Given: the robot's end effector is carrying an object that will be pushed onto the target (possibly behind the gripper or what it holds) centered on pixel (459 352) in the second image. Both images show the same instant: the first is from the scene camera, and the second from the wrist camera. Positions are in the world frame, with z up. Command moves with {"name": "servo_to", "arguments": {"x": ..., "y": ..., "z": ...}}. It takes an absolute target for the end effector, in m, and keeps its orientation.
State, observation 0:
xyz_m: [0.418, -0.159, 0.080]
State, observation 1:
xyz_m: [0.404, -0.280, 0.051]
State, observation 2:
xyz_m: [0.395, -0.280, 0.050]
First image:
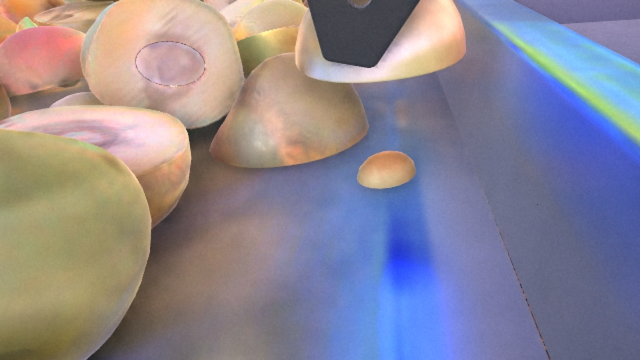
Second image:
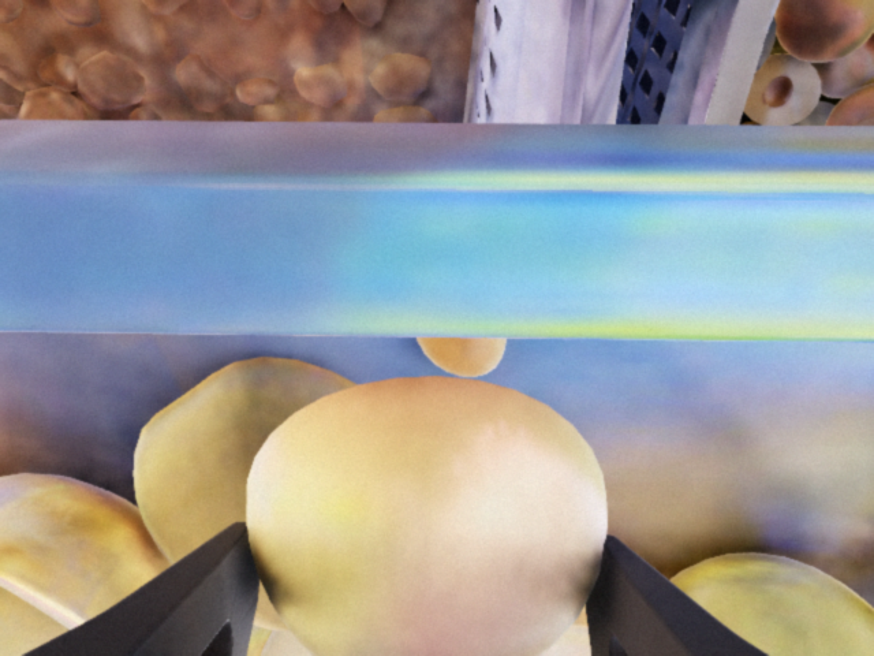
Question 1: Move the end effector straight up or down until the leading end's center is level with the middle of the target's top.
{"name": "servo_to", "arguments": {"x": 0.395, "y": -0.280, "z": 0.014}}
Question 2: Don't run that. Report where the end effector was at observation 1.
[0.404, -0.280, 0.051]
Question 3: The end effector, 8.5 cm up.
{"name": "servo_to", "arguments": {"x": 0.395, "y": -0.280, "z": 0.135}}
